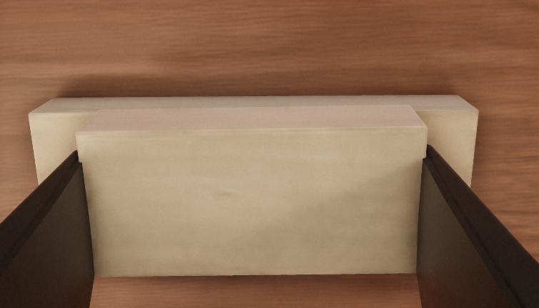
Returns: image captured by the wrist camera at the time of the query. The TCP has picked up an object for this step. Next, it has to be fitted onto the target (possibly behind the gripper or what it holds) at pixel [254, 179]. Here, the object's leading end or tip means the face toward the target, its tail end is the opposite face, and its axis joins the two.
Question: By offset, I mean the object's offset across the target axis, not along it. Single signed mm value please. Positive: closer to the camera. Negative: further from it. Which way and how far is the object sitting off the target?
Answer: 2.0
